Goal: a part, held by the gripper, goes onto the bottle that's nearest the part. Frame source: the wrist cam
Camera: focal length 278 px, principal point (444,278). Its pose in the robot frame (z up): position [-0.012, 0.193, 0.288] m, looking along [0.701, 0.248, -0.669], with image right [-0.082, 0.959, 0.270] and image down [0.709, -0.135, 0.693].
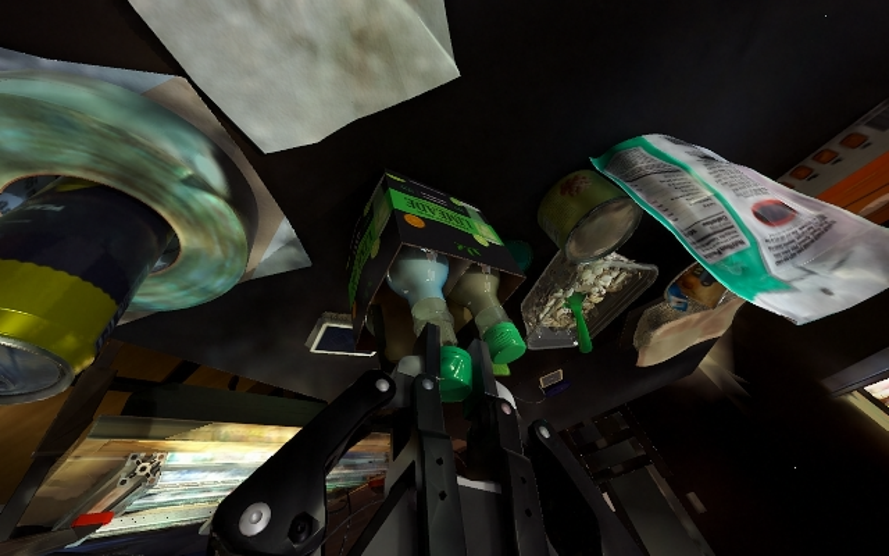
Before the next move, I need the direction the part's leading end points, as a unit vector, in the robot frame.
[0.07, 0.33, -0.94]
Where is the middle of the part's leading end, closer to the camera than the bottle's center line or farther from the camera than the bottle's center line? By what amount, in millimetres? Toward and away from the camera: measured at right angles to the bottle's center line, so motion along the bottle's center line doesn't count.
4.0 mm closer
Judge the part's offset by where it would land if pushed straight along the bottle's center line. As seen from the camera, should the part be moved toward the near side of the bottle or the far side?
far
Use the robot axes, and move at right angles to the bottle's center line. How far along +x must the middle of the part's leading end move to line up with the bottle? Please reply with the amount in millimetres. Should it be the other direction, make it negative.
4.4
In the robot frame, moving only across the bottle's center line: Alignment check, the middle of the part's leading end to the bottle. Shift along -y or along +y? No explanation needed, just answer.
-y
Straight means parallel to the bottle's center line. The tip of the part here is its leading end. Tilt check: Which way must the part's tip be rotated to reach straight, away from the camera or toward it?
The tip must be rotated 9° toward the camera.
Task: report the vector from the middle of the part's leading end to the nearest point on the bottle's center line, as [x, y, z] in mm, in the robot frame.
[4.4, -1.3, 0.0]
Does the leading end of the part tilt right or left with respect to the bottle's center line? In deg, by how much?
18° right
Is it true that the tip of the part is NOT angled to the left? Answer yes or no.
yes
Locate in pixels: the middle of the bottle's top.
(441,349)
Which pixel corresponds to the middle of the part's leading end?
(448,359)
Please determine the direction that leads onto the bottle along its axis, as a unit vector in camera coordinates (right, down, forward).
[-0.27, -0.69, 0.67]
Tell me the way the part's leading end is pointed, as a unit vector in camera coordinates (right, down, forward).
[0.06, -0.64, 0.76]
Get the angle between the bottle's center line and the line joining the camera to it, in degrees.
61
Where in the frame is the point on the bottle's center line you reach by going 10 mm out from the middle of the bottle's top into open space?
(445,364)
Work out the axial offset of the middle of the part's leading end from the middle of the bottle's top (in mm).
9.3
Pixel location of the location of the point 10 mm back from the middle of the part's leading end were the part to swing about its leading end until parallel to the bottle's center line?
(453,376)
